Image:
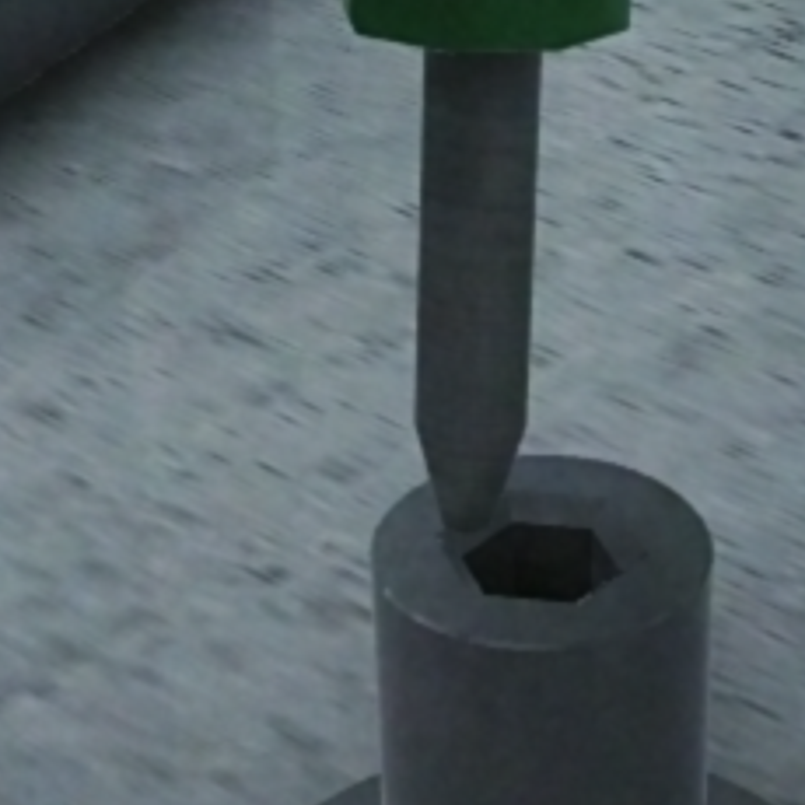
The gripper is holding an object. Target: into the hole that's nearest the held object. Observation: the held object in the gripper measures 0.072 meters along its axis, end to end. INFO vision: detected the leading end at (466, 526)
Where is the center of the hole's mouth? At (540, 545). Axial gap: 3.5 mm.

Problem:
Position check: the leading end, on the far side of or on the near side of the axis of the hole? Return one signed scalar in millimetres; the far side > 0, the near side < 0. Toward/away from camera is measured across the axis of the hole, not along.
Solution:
-2.8

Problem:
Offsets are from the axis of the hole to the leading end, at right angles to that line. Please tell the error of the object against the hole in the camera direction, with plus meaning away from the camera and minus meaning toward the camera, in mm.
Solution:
-2.8 mm

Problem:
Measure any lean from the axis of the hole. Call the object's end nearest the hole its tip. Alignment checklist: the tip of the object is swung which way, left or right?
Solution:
left

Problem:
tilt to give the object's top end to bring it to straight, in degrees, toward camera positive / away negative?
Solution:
+12°

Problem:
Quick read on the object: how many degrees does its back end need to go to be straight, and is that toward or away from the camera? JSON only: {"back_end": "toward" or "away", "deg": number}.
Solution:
{"back_end": "toward", "deg": 12}
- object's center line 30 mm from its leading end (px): (482, 55)
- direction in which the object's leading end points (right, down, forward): [0.00, 0.92, 0.39]
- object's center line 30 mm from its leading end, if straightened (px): (454, 92)
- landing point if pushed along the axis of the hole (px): (468, 572)
